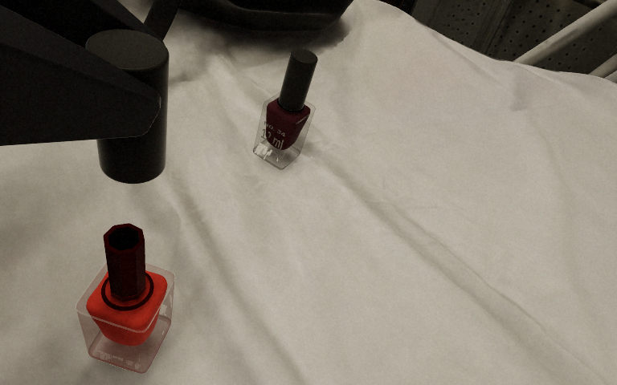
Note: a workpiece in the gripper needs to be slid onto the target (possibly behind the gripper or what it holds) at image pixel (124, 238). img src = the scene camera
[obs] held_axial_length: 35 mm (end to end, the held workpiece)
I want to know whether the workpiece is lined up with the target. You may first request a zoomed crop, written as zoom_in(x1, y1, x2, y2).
zoom_in(0, 0, 290, 290)
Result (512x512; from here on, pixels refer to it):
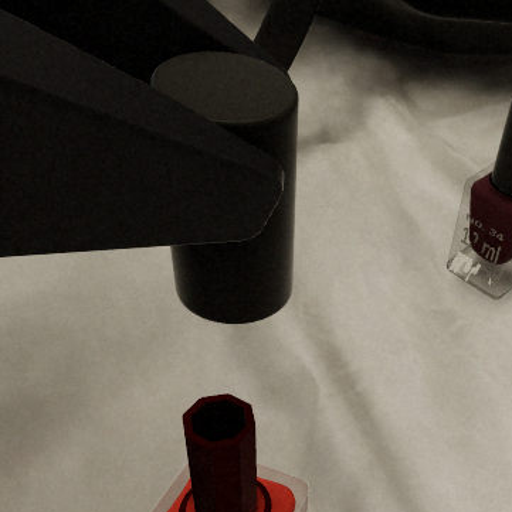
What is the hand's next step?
Move the workpiece 3.8 mm to the left and 1.1 mm nearer to the camera. Then slide it straight on.
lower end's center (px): [235, 286]
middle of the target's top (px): [219, 420]
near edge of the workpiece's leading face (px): [238, 325]
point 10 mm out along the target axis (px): [216, 386]
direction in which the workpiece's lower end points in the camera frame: [-0.26, 0.67, 0.70]
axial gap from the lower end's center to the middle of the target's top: 33.1 mm
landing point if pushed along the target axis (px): [241, 413]
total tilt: 0 degrees
